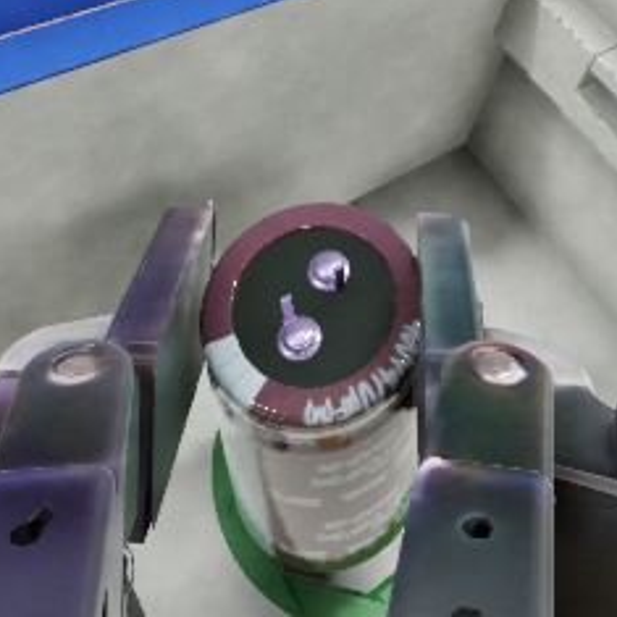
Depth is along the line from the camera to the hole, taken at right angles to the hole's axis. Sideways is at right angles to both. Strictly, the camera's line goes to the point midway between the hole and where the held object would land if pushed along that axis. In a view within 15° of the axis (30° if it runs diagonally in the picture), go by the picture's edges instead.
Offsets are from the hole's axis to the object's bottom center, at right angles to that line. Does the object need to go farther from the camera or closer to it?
Farther from the camera, by 4.0 mm.
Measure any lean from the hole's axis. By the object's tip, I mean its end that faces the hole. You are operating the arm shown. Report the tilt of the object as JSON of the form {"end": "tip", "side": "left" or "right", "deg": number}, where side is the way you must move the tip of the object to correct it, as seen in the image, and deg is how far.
{"end": "tip", "side": "left", "deg": 13}
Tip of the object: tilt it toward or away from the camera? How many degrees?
Toward, 8°
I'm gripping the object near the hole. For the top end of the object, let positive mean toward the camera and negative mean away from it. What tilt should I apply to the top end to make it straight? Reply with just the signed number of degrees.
-8
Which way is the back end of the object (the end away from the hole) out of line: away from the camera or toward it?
Toward it
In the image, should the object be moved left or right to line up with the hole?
Right
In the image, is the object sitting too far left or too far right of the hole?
Left
